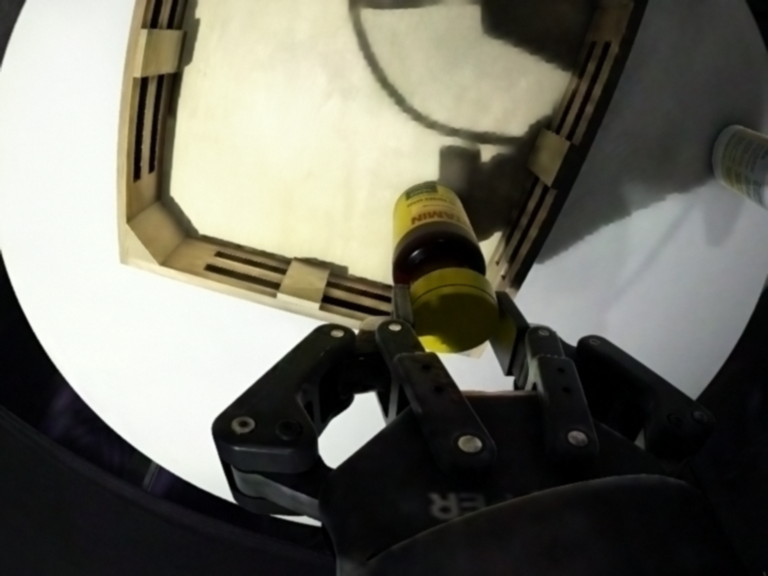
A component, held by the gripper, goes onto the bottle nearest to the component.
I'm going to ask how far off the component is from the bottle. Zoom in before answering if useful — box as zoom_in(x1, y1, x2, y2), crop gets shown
zoom_in(330, 190, 520, 380)
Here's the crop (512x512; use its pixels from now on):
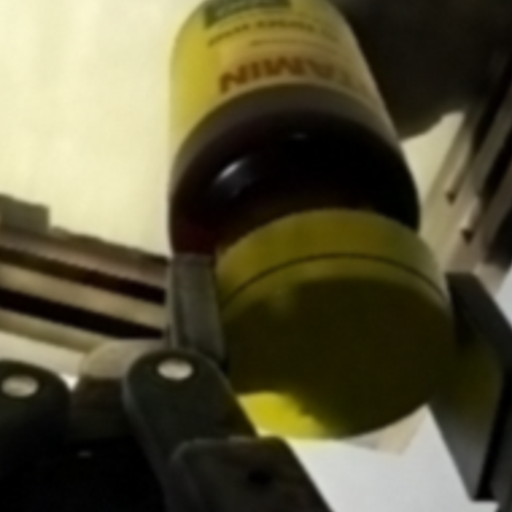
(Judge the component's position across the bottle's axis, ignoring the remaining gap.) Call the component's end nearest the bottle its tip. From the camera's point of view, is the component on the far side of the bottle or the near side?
The near side
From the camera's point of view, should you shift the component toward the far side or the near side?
The far side
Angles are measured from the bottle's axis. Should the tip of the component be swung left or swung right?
It should be swung left.
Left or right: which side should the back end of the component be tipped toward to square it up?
Right
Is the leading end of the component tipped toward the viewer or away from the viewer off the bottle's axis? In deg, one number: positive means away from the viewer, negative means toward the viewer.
-10
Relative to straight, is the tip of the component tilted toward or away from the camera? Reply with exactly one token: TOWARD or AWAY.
TOWARD
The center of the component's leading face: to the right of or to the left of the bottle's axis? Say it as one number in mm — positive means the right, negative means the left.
2.7
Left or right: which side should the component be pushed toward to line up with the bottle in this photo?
left
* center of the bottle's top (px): (306, 286)
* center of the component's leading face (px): (324, 300)
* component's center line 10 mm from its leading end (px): (330, 346)
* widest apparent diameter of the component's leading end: 242 px
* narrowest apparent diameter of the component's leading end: 170 px
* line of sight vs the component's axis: 46 degrees
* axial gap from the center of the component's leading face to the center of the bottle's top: 16.5 mm
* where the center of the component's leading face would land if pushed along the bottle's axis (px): (314, 247)
